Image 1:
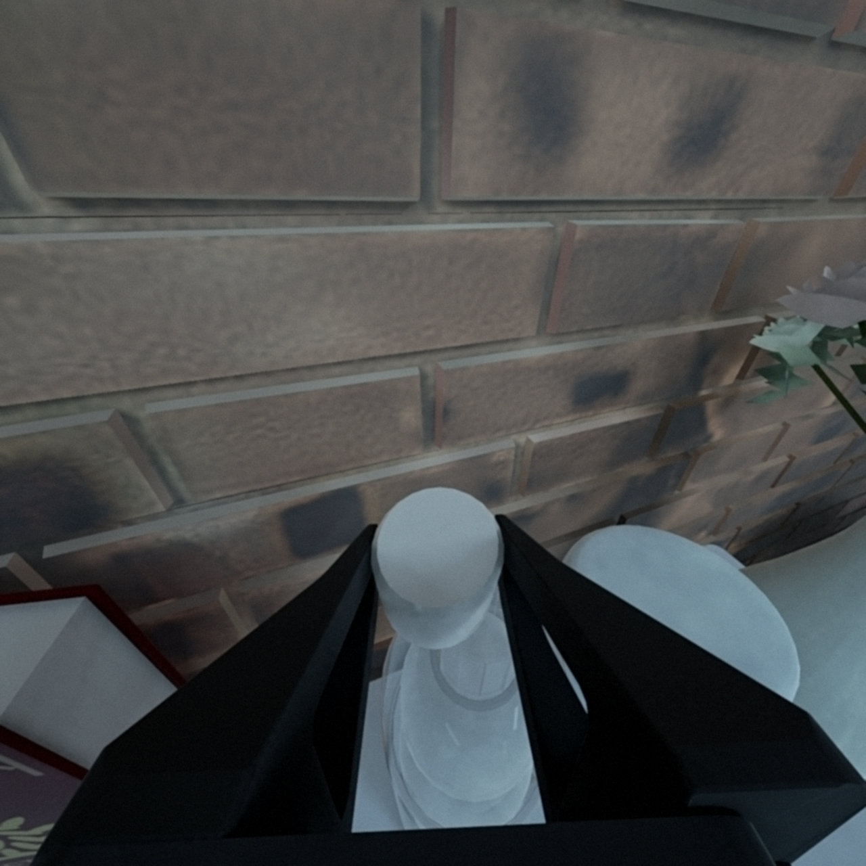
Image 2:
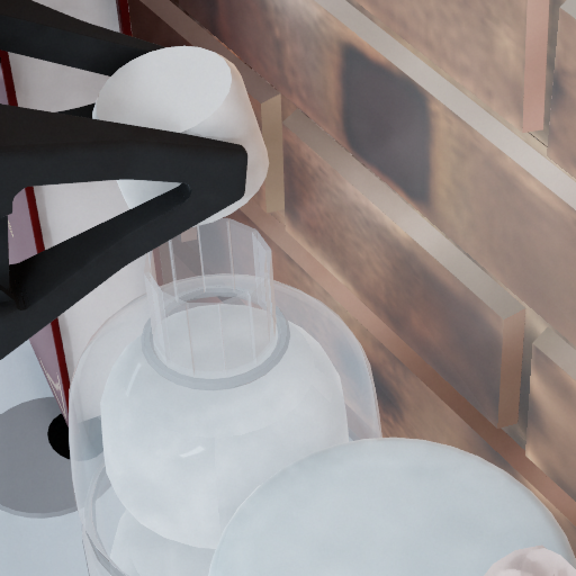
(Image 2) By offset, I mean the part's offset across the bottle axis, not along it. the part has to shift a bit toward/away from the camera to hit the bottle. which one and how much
toward, 16 mm

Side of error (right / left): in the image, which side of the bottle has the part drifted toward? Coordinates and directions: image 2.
Left

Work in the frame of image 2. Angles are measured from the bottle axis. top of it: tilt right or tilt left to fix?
right

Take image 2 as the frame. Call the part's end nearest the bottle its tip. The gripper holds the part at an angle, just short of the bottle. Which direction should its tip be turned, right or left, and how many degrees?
Left, 12 degrees
